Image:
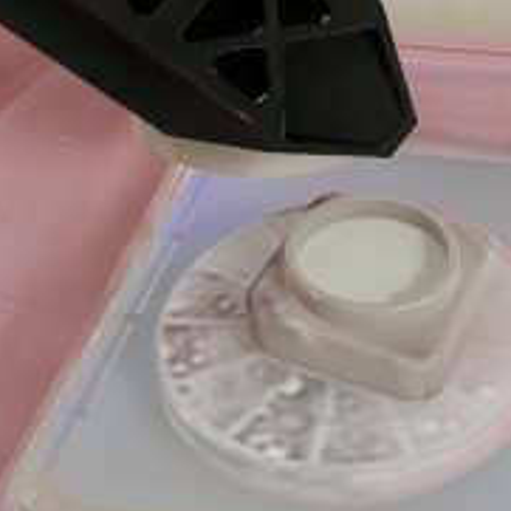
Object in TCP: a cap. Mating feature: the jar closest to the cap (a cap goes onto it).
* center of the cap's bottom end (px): [255, 121]
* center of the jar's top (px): [372, 248]
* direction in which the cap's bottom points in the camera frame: [-0.07, 0.92, 0.38]
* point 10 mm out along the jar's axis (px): [371, 194]
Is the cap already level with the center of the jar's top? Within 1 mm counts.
no
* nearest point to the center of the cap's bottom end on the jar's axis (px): [370, 74]
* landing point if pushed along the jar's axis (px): [268, 299]
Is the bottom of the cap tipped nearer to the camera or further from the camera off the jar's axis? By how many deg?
11° nearer
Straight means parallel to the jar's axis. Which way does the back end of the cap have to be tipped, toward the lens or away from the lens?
Toward the lens
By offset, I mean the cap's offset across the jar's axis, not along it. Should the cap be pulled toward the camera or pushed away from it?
pushed
